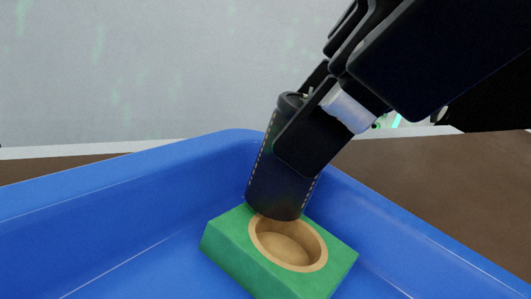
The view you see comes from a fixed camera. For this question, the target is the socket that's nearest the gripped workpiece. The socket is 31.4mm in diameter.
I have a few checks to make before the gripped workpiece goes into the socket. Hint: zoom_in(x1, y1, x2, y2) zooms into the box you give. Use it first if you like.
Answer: zoom_in(190, 129, 360, 299)
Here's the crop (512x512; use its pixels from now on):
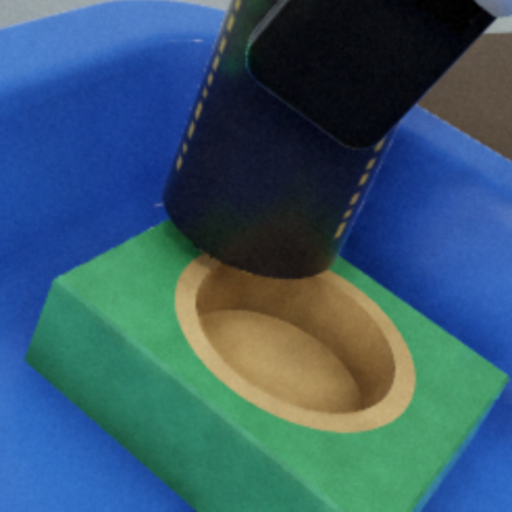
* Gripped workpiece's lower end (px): (249, 220)
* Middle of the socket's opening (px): (296, 330)
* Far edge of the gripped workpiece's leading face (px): (272, 179)
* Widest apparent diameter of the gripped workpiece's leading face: 189 px
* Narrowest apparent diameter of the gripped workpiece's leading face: 101 px
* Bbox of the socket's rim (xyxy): [195, 259, 394, 413]
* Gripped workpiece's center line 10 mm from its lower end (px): (270, 170)
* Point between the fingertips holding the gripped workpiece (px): (300, 55)
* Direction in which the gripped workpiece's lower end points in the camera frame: [-0.32, 0.85, 0.42]
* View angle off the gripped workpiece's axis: 57.8°
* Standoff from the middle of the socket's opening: 3.1 mm
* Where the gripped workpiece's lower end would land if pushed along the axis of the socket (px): (243, 235)
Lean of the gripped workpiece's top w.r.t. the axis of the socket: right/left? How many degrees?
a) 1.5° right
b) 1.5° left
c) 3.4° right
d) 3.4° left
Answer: b
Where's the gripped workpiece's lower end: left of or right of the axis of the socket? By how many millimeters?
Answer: 13.6 mm left
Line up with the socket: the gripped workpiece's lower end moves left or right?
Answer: Right
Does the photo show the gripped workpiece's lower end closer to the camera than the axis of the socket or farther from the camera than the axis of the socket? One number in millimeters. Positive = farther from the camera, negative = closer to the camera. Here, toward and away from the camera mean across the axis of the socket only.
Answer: 16.7
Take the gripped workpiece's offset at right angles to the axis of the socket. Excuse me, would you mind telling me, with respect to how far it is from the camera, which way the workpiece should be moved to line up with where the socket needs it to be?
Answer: Nearer the camera
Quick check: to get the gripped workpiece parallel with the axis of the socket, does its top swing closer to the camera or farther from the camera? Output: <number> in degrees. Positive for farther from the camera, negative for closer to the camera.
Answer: 0.6
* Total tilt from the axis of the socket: 1.7°
